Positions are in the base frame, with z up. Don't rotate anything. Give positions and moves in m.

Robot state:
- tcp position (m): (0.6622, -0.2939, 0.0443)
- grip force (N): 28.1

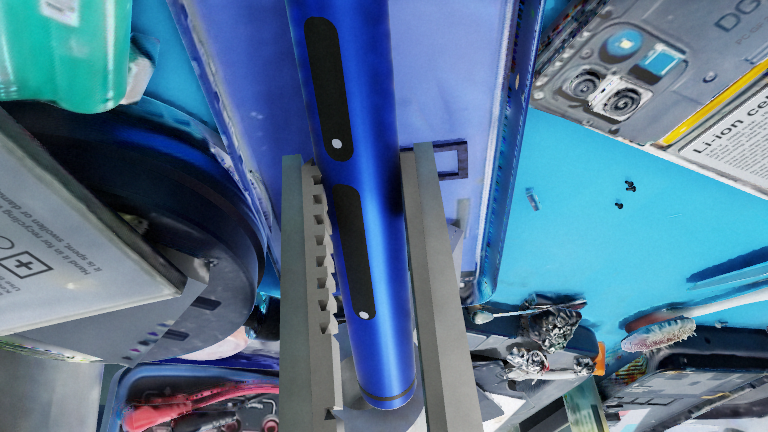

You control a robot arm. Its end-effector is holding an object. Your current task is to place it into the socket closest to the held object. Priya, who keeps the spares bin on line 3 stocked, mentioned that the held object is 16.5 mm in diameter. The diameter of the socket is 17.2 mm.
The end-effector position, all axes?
(0.6622, -0.2939, 0.0443)

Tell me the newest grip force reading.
28.1 N

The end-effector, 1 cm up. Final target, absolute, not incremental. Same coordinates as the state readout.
(0.6622, -0.2939, 0.0543)
